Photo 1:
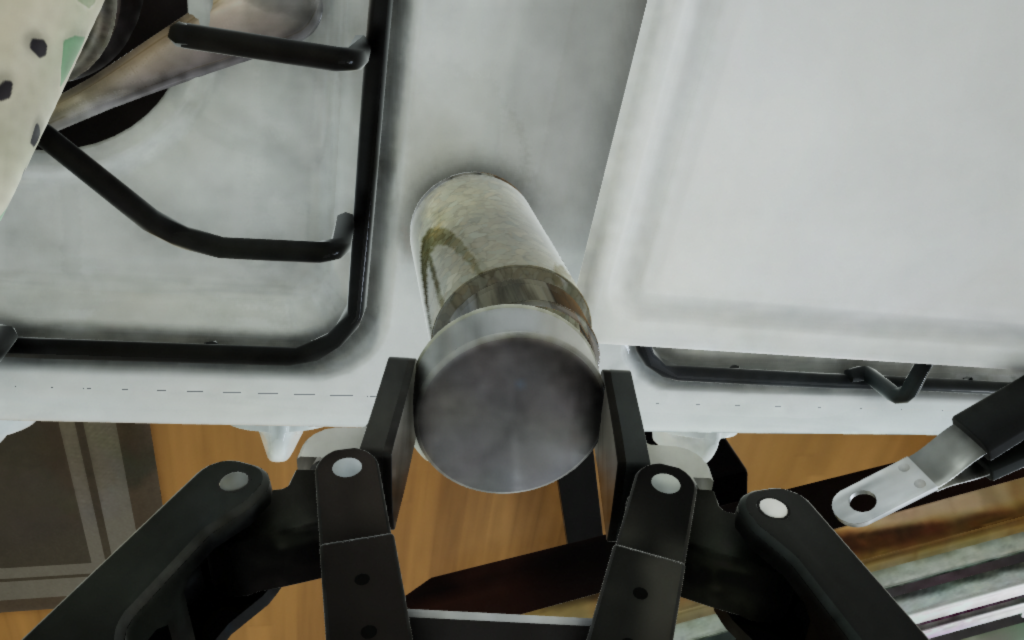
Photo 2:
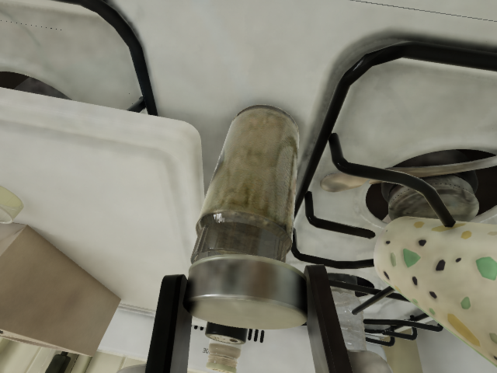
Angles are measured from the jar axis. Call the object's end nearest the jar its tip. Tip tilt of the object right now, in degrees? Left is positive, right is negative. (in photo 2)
+4°
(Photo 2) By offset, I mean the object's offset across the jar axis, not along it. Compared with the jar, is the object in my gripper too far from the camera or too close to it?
It's too close to the camera.
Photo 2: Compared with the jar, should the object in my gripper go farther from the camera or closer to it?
It should go farther from the camera.
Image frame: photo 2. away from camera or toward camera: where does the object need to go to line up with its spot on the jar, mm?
away from camera, 3.2 mm
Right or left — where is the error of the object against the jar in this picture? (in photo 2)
Right
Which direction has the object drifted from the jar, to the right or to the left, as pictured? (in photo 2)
It has drifted to the right.
